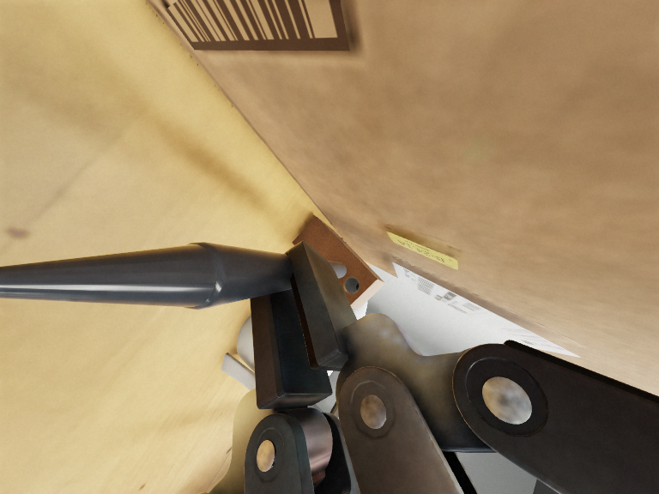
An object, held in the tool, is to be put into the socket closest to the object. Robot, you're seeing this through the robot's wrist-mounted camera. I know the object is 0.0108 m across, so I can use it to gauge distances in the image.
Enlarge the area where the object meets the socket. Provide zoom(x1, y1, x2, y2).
zoom(310, 230, 410, 330)
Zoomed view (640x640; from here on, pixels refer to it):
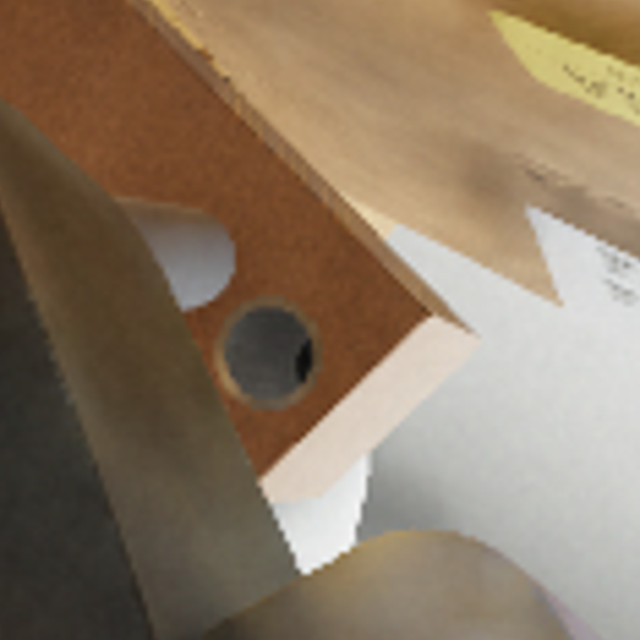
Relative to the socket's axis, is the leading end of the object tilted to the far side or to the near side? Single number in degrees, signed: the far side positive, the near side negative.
11
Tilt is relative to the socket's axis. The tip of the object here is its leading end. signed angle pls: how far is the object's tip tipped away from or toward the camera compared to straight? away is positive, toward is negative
+11°
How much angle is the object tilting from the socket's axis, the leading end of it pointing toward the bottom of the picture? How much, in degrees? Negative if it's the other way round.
-5
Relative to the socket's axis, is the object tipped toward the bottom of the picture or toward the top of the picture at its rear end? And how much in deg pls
5° down
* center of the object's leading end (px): [188, 256]
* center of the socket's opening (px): [268, 353]
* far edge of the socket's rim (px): [225, 339]
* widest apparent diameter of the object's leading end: 99 px
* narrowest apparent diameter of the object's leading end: 94 px
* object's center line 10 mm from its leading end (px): [170, 257]
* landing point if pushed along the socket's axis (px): [272, 288]
